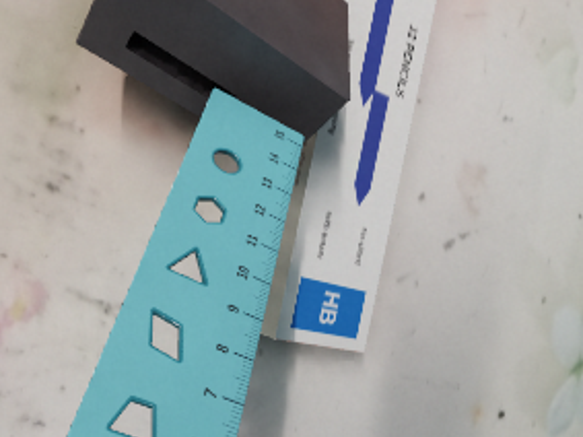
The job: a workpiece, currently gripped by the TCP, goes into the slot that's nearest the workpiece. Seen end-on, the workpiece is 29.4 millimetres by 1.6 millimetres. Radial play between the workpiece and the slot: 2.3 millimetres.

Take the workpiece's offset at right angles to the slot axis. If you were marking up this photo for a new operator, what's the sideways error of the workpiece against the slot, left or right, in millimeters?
Right, 24 mm
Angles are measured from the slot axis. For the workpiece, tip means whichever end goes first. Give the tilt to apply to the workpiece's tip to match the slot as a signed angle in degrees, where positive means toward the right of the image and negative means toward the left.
-7°
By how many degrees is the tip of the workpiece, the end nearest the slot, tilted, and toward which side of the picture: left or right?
7° to the right
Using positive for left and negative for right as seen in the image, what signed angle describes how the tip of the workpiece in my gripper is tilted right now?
-7°
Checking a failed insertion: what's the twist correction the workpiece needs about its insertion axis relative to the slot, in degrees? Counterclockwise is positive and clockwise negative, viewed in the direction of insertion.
-10°
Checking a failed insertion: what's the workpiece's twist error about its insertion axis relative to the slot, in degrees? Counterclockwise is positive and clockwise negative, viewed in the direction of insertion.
10°
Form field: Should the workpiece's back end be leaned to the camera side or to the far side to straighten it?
The back end should be leaned 2° to the far side.
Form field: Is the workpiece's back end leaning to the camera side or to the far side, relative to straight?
The back end leans 2° to the camera side.
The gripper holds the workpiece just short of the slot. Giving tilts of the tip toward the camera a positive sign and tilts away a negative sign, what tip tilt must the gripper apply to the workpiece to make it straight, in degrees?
+2°
